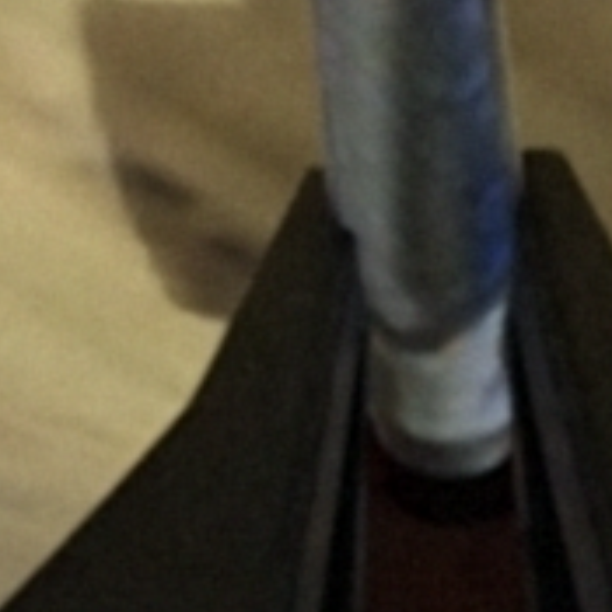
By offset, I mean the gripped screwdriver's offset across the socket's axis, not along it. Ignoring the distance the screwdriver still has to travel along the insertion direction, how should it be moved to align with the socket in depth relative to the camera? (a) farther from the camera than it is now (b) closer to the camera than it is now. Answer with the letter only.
b

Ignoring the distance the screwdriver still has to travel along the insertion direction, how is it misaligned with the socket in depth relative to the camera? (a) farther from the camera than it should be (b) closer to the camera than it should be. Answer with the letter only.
a
